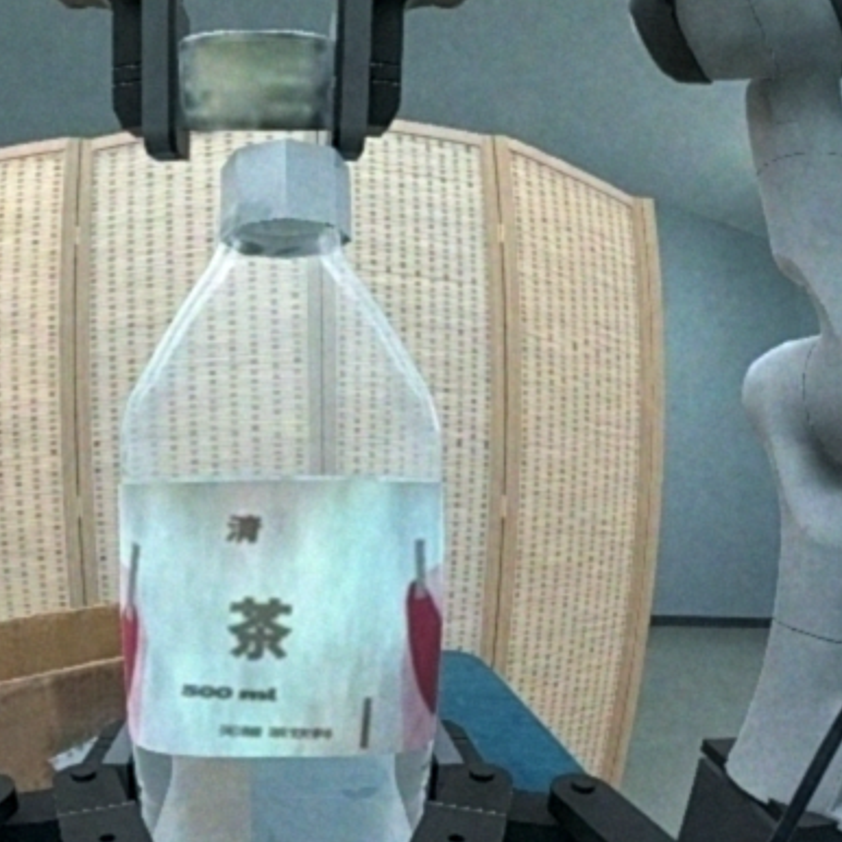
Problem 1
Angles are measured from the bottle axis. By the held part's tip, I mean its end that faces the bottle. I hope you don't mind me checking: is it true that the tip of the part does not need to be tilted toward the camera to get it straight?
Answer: No

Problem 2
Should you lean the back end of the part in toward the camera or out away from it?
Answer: away

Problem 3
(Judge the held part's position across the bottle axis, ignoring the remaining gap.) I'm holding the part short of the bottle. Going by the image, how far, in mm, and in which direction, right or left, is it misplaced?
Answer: 6 mm, left

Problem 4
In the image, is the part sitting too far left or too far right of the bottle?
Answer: Left
